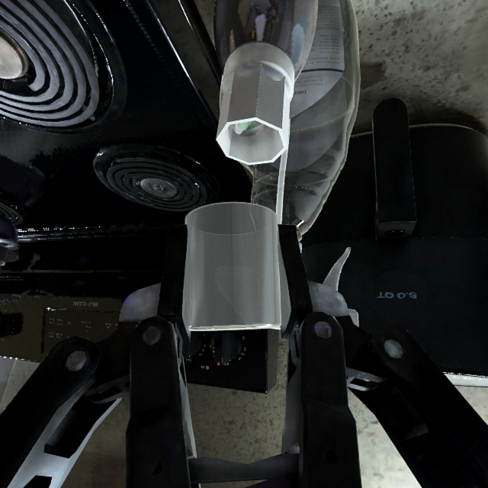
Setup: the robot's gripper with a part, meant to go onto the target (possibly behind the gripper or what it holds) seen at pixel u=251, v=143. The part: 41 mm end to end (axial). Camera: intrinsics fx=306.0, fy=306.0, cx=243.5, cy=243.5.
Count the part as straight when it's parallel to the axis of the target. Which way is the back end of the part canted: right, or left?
It's canted right.
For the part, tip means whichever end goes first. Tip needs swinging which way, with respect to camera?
Away from the camera.
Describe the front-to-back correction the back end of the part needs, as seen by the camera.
Leaning toward the camera
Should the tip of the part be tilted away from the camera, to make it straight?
Yes
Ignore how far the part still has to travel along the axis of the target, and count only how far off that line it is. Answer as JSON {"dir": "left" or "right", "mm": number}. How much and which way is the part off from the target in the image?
{"dir": "left", "mm": 4.8}
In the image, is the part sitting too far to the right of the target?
No
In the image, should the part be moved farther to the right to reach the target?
Yes
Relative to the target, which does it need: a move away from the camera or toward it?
toward
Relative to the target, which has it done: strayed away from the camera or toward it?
away
